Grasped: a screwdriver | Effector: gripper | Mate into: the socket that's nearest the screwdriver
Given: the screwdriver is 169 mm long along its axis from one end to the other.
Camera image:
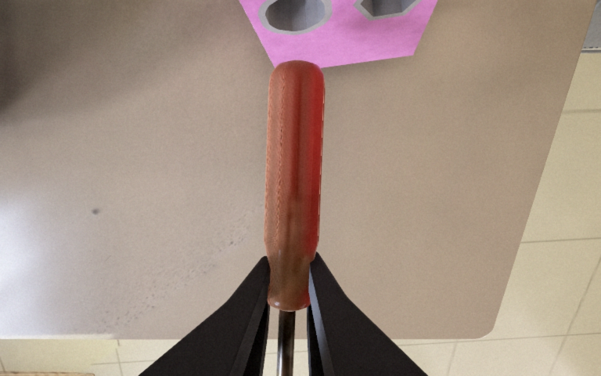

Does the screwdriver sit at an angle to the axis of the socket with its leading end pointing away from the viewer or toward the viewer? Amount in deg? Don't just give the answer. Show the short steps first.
If it were straight, the screwdriver would be seen about 65° from end-on
It's seen about 71° from end-on
Its back end leans 71 - 65 = 6° away from the viewer, so its leading end points toward the viewer
So: Toward, 6 deg
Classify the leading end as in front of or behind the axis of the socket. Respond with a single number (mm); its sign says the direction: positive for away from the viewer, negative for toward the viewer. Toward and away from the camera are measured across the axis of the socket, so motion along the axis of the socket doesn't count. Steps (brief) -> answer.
Leading end at (298, 62), socket at (295, 14)
Gap along the axis ≈ 16.0 mm
Pushed straight in, it lands at (294, 14)
Its miss has a component of 0.4 px toward the viewer
Scale that way ≈ 1.9 px/mm
Offset = 0.4 / 1.9 = 0.2 mm
So: -0.2
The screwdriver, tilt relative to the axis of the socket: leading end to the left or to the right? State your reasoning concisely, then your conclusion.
Leading end at (298, 62)
50 mm back along its center line: (292, 219)
If it were straight, that would be at (310, 220)
The difference has a component of 18.6 px to the left
At about 3.16 px/mm, that's 18.6 / 3.16 = 5.9 mm
Its back end leans asin(5.9 / 50) = 7° that way, so its leading end points to the right
So: Right
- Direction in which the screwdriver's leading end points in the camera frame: [0.04, -1.00, -0.04]
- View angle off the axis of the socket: 58 deg
